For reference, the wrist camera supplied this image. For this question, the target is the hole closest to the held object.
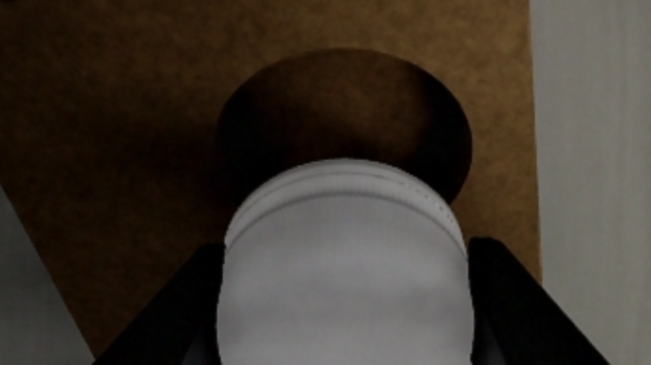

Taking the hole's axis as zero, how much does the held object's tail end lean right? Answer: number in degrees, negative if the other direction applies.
0.2
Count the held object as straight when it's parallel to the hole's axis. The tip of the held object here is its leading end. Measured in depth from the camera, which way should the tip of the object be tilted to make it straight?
Toward the camera
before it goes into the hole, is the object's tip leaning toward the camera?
no
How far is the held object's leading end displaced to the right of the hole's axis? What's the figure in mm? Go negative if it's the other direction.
0.3
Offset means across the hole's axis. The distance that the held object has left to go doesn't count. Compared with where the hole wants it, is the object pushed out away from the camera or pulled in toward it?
Pushed out
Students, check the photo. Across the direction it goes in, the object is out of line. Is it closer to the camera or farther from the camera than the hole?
Farther
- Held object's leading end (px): (344, 257)
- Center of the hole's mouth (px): (343, 157)
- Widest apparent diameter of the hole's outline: 261 px
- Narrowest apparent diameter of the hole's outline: 199 px
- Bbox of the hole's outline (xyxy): [211, 48, 472, 248]
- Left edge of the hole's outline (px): (212, 156)
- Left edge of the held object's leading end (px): (223, 258)
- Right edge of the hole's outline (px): (472, 157)
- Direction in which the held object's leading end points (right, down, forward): [-0.03, -0.41, 0.91]
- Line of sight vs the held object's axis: 41.6°
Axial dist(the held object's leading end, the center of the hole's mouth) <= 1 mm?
No
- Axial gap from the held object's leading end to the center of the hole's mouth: 8.8 mm
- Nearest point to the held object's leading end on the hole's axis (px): (342, 202)
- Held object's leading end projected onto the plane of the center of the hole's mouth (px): (344, 210)
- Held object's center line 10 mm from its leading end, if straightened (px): (343, 320)
